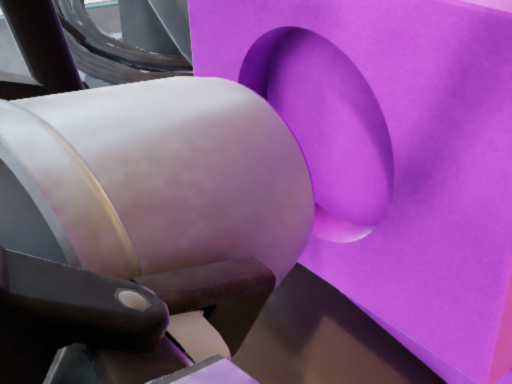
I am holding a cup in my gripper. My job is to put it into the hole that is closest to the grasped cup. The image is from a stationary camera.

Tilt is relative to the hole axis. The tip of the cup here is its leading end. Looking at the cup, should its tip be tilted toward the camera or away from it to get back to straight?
toward
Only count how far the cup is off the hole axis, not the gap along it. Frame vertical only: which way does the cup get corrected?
Toward the top
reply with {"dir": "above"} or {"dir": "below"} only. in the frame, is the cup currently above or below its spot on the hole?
{"dir": "below"}
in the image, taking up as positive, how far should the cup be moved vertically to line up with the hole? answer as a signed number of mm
+2.2 mm
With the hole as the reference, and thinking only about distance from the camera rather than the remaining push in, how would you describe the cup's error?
Further from the camera than the target
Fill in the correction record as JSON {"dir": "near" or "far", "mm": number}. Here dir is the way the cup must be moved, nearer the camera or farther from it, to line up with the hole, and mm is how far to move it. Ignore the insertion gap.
{"dir": "near", "mm": 2.0}
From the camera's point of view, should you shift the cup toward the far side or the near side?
The near side
